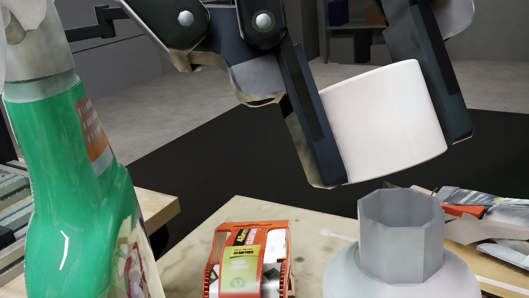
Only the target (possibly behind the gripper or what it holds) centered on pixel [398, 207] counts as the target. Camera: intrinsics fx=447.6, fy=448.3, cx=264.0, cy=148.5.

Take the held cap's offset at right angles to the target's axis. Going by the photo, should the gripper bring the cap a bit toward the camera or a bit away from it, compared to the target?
A bit away from the camera, 9.9 mm.
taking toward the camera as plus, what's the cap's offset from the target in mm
+9.9 mm
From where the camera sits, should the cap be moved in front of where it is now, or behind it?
behind
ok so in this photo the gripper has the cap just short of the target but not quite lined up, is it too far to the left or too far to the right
too far to the left
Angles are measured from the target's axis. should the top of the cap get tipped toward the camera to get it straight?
yes
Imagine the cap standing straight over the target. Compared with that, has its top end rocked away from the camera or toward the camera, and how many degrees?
Away from the camera, 18 degrees.
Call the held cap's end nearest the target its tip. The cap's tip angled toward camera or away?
toward
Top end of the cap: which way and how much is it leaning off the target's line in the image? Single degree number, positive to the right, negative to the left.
-18°
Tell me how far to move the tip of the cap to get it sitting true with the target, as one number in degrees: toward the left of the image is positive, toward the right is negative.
18°
